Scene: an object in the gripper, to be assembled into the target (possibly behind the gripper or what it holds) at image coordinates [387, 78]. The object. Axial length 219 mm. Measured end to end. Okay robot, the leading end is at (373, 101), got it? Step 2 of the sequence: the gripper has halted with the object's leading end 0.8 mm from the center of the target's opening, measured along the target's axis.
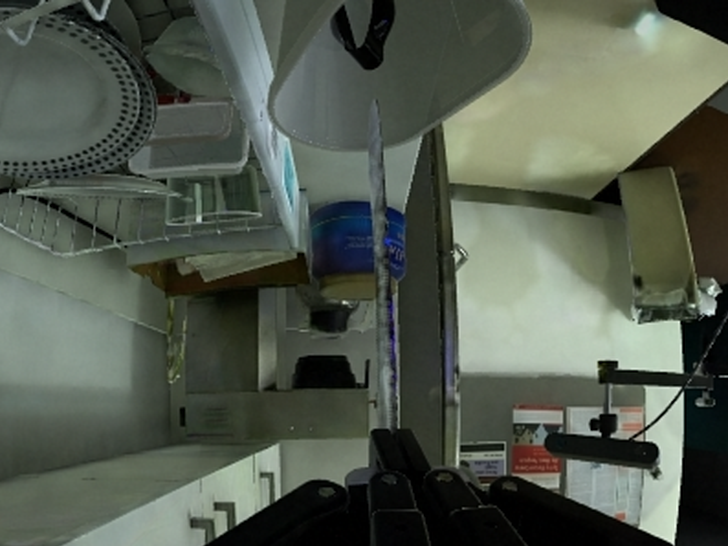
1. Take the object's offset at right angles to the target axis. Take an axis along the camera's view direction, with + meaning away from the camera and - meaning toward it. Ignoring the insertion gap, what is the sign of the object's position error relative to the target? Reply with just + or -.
+
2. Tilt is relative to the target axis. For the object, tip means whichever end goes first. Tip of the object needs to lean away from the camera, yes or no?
No
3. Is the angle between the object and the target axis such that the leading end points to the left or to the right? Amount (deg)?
1 deg left
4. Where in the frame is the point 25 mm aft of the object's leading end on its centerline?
(375, 129)
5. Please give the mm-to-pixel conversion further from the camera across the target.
1.2
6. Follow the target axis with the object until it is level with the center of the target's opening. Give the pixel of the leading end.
(373, 100)
